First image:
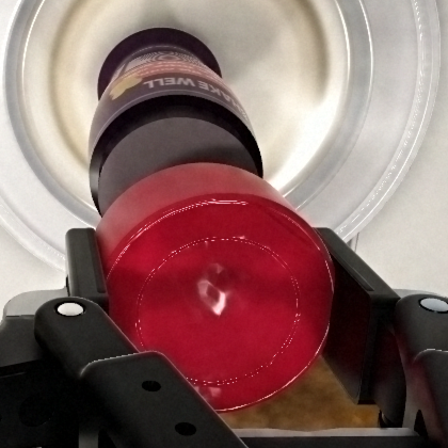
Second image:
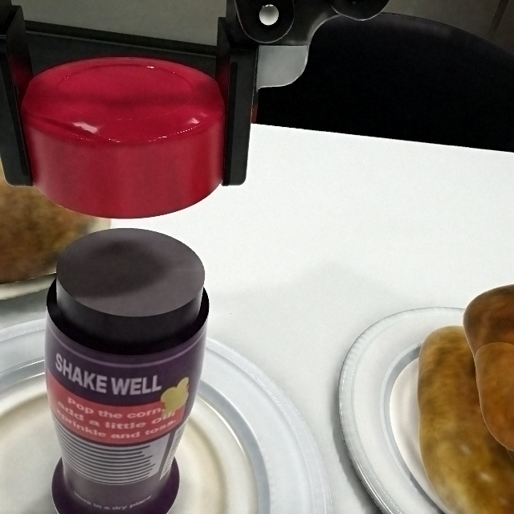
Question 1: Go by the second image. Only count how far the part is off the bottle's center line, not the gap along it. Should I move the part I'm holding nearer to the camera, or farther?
I should move it nearer.
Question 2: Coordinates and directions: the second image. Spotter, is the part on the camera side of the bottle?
No
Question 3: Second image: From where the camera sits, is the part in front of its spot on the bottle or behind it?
behind
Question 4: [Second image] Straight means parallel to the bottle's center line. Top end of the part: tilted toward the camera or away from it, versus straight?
Toward
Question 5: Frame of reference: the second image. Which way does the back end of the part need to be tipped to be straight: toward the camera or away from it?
The back end needs to be tipped away from the camera.
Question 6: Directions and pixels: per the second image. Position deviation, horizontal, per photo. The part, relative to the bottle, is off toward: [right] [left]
Left
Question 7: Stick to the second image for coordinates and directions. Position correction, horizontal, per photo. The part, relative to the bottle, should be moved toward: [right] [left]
Right
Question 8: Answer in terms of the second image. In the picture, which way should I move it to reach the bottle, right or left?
right
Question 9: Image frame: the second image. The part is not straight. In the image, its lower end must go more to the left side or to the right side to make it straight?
left
